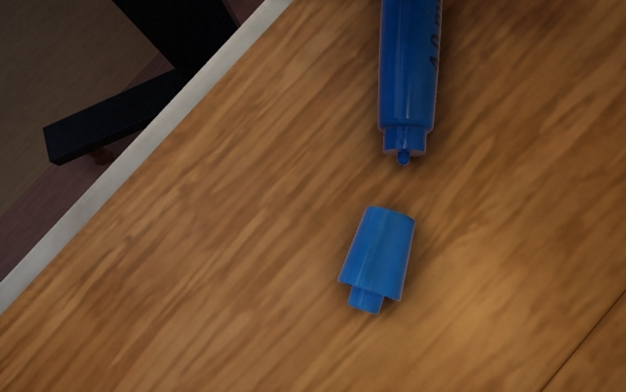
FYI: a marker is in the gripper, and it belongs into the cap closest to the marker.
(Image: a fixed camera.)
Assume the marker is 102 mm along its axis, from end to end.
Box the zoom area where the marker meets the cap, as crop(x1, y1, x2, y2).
crop(290, 10, 540, 260)
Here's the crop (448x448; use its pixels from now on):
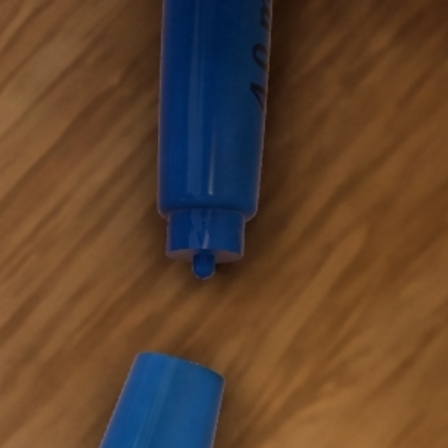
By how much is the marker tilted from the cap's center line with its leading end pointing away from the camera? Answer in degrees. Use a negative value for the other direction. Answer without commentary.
7
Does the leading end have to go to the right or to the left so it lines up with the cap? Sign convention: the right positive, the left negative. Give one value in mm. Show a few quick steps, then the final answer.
Leading end at [203, 278], cap at [180, 367]
Gap along the axis ≈ 15.4 mm
Pushed straight in, it lands at [176, 368]
Its miss has a component of 3.7 px to the left
Scale that way ≈ 6.42 px/mm
Offset = 3.7 / 6.42 = 0.6 mm
So: 0.6
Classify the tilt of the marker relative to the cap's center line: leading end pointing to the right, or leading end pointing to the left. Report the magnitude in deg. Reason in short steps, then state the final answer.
Leading end at [203, 278]
30 mm back along its center line: [212, 99]
If it were straight, that would be at [252, 114]
The difference has a component of 42.0 px to the left
At about 6.05 px/mm, that's 42.0 / 6.05 = 6.9 mm
Its back end leans asin(6.9 / 30) = 13° that way, so its leading end points to the right
So: 13° right
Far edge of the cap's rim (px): [178, 374]
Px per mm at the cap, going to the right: 6.5
